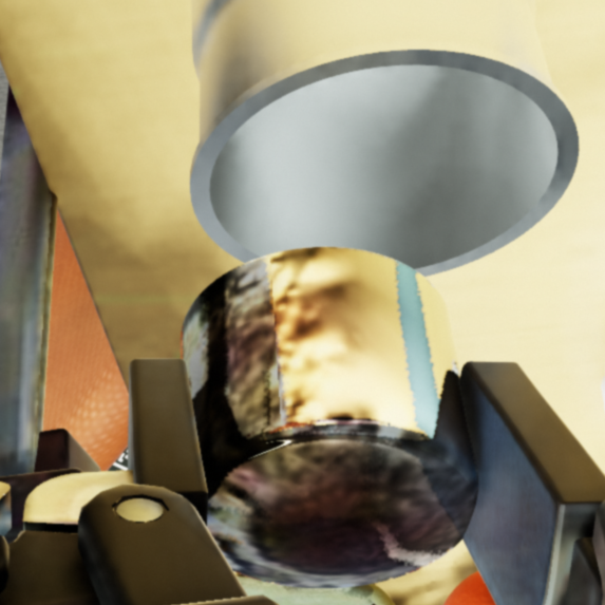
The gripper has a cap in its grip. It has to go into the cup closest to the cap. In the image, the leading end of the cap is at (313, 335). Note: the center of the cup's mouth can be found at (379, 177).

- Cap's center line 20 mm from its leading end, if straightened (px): (326, 465)
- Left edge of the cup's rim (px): (210, 199)
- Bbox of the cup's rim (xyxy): [210, 60, 554, 271]
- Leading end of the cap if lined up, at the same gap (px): (401, 335)
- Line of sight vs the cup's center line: 53°
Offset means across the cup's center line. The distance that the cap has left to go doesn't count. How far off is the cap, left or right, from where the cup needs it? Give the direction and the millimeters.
12.0 mm left
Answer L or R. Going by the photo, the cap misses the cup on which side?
L
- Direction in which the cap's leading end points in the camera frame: [0.05, -0.74, 0.67]
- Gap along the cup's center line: 28.1 mm
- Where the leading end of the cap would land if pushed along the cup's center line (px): (298, 177)
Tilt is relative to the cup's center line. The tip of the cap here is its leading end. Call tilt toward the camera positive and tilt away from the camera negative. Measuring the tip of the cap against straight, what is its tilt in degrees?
-10°
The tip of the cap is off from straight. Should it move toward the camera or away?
toward
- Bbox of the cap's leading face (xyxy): [180, 241, 450, 416]
